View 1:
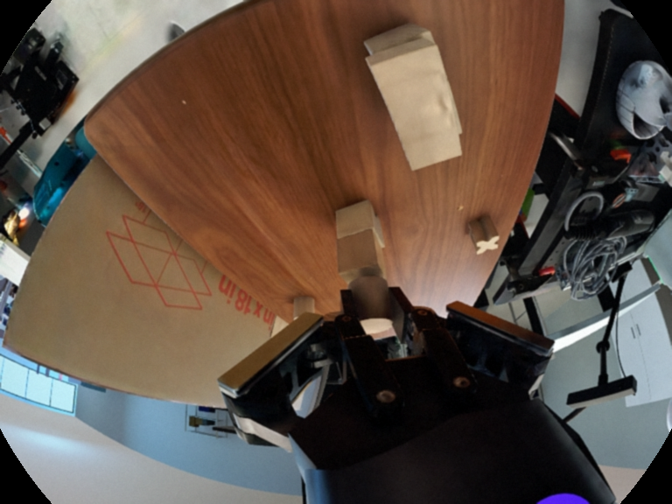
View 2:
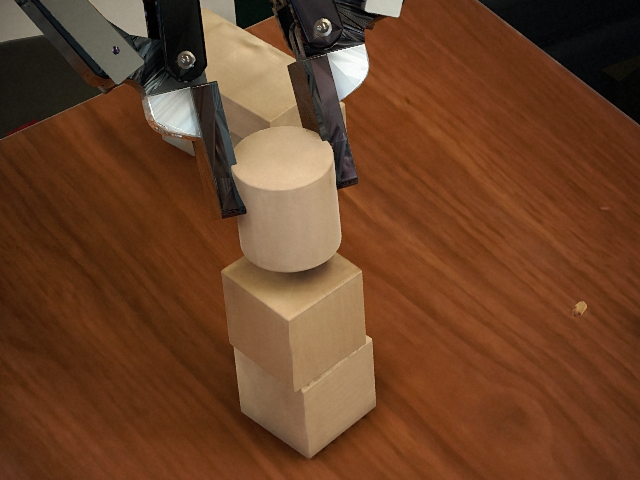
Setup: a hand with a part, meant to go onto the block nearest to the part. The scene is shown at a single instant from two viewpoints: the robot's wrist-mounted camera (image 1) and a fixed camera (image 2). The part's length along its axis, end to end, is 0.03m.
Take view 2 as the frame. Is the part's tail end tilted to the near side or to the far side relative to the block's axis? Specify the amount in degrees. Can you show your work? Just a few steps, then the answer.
If it were straight, the part would be seen about 48° from end-on
It's seen about 50° from end-on
Its tail end leans 50 - 48 = 2° to the far side, so its leading end points to the near side
Answer: 2 deg to the far side
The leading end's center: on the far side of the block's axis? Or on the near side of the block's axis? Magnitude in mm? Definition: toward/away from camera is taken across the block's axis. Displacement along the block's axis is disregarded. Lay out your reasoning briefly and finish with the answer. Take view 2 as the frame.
View 2: leading end at (291, 240), block at (291, 269)
View 1: leading end at (367, 286), block at (363, 277)
Let g be the gap along the axis, d the offset away from view 2's camera, and s the offset to the right in view 2
s ≈ 0.6 mm
In view 2 it looks 8.2 mm out along the axis: 0.73 g + 0.68 d = 8.2
In view 1 it looks 6.2 mm out along the axis: 0.89 g - 0.42 d + 0.19 s = 6.2
Solving: g = 8.3 mm, d = 3.1 mm
Answer: 3.1 mm to the far side
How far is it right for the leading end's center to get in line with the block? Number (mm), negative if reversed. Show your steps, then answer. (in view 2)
Leading end at (291, 240), block at (291, 269)
Gap along the axis ≈ 8.3 mm
Pushed straight on, it lands at (292, 262)
Its miss has a component of 2.1 px right
Scale that way ≈ 3.53 px/mm
Offset = 2.1 / 3.53 = 0.6 mm
Answer: -0.6
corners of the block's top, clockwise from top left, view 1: (337, 273), (377, 263), (387, 281), (352, 289)
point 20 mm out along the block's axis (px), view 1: (366, 303)
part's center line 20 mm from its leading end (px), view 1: (370, 312)
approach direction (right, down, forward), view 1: [-0.05, -0.83, 0.56]
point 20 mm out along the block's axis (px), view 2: (286, 217)
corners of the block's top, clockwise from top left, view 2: (218, 269), (294, 220), (364, 269), (287, 320)
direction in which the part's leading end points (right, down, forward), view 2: [0.07, 0.77, 0.64]
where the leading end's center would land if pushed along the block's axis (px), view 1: (366, 275)
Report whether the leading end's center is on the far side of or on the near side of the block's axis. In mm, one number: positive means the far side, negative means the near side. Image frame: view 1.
-2.6
